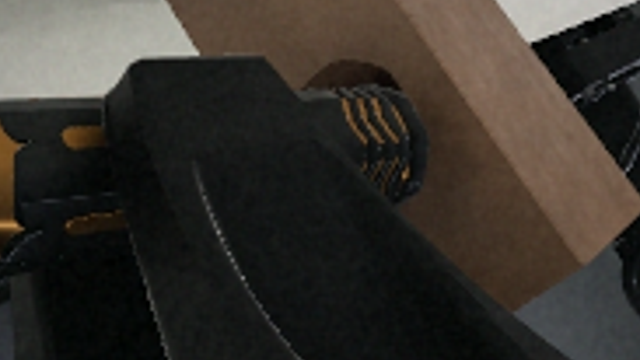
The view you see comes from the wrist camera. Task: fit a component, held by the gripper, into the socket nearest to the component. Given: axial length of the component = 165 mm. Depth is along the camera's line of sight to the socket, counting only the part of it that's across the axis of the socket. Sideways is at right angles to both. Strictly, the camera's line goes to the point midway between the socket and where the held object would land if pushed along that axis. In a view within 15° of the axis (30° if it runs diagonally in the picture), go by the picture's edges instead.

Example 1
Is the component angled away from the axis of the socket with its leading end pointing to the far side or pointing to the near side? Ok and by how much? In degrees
10° to the near side
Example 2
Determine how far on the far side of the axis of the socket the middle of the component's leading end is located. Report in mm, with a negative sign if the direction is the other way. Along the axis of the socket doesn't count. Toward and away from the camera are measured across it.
-9.1
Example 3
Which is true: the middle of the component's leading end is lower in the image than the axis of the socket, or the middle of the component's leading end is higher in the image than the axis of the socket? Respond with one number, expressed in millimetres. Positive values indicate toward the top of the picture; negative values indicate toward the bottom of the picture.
-4.0
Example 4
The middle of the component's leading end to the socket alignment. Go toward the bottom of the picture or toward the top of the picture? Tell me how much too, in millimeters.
4.0 mm up
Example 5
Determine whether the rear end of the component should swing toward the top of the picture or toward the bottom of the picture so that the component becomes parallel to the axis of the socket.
down
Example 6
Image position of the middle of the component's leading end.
(382, 148)
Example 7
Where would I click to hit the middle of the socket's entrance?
(354, 131)
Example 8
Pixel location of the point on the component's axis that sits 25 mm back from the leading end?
(262, 160)
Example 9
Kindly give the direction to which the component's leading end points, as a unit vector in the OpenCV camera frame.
[0.66, 0.07, 0.75]
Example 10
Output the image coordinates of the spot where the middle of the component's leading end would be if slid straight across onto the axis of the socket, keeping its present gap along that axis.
(327, 139)
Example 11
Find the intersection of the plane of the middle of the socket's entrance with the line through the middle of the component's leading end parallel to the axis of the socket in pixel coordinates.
(408, 138)
